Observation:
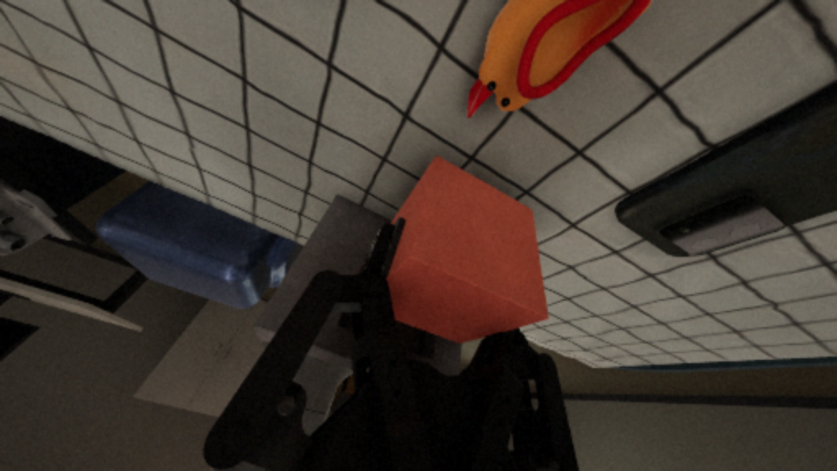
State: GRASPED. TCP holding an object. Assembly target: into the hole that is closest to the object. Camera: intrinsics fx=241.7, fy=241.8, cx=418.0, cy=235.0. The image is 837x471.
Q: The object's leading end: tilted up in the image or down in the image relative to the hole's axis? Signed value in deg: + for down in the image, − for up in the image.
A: 1
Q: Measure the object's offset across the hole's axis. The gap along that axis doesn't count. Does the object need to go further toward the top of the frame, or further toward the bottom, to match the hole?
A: Further toward the bottom
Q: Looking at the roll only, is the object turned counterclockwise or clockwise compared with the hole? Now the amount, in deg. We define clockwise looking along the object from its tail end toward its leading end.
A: Counterclockwise, 1°
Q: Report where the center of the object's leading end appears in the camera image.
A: (422, 277)
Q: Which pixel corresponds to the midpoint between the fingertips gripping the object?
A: (449, 252)
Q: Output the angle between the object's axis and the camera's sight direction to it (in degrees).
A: 35°
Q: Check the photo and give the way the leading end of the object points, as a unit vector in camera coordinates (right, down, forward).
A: [-0.44, 0.50, 0.75]
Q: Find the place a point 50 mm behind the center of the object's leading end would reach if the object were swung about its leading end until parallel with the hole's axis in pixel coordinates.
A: (463, 245)
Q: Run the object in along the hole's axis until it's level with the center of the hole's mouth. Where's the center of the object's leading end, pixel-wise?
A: (407, 290)
